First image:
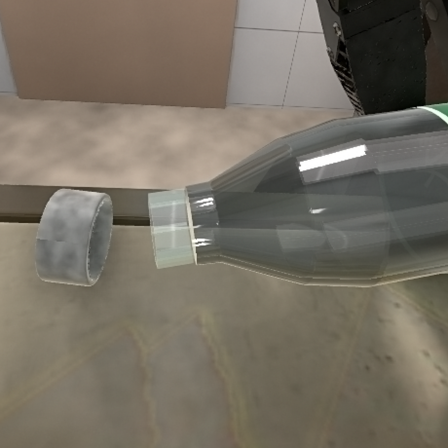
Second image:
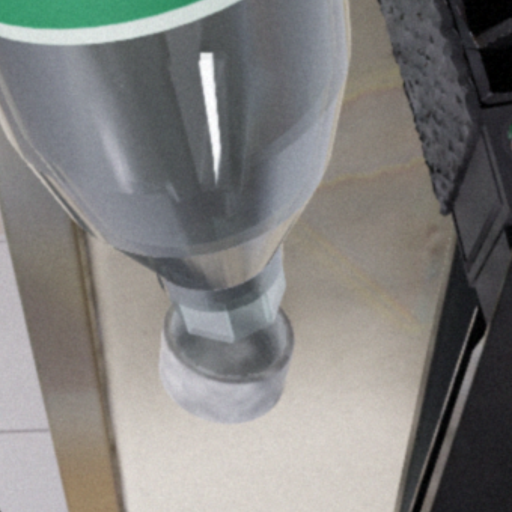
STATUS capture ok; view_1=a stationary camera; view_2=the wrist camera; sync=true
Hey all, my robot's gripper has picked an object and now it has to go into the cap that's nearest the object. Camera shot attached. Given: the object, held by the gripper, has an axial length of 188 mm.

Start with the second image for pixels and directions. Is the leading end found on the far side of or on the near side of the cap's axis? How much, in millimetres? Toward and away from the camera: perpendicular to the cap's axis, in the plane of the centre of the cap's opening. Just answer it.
Near side, 4.4 mm

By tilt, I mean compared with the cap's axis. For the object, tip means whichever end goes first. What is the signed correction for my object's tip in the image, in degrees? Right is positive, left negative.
-13°

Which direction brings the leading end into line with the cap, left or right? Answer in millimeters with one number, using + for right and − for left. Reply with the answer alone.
1.5

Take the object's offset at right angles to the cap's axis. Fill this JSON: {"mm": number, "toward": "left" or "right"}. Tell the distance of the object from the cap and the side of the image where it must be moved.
{"mm": 1.5, "toward": "right"}

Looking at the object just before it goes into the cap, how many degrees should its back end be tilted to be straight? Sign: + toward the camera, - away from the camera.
-9°

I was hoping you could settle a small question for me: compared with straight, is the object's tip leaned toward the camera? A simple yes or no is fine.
No
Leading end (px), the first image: [152, 230]
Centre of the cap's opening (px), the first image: [100, 239]
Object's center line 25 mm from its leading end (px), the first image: [229, 218]
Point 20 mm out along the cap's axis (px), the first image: [162, 246]
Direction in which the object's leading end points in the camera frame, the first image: [-0.98, 0.13, -0.14]
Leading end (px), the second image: [227, 293]
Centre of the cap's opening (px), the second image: [228, 329]
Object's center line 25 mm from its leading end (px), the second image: [207, 217]
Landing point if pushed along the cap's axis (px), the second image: [219, 343]
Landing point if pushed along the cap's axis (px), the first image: [101, 225]

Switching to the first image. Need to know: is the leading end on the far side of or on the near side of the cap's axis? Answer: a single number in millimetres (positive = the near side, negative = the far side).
1.7
